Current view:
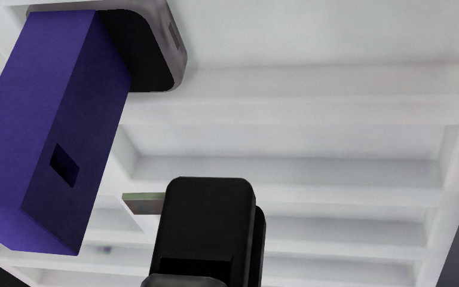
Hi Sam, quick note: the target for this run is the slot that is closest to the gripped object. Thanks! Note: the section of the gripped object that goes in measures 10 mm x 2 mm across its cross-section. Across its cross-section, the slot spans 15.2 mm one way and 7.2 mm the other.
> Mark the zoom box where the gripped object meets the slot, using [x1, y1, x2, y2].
[0, 77, 210, 287]
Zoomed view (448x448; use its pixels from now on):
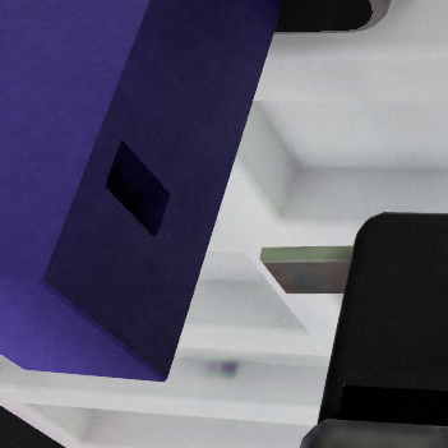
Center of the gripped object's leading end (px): [273, 271]
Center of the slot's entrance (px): [139, 190]
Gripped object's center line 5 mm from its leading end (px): [311, 271]
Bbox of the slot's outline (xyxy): [104, 139, 170, 238]
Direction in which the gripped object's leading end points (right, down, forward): [-0.99, 0.03, 0.16]
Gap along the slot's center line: 23.9 mm
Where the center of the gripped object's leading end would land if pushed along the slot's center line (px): [105, 261]
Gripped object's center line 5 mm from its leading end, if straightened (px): [310, 273]
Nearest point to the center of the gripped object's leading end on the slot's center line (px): [299, 197]
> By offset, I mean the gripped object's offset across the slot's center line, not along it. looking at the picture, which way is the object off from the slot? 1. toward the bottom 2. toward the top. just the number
1
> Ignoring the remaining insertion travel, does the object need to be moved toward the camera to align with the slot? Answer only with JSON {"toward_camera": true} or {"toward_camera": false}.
{"toward_camera": false}
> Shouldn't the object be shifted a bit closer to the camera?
No
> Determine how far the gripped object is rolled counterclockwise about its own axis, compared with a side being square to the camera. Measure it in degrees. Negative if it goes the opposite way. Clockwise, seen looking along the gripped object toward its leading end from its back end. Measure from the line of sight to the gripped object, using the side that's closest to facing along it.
-25
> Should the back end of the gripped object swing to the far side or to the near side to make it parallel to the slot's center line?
Near side
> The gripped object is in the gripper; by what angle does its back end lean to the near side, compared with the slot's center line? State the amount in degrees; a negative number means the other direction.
-4
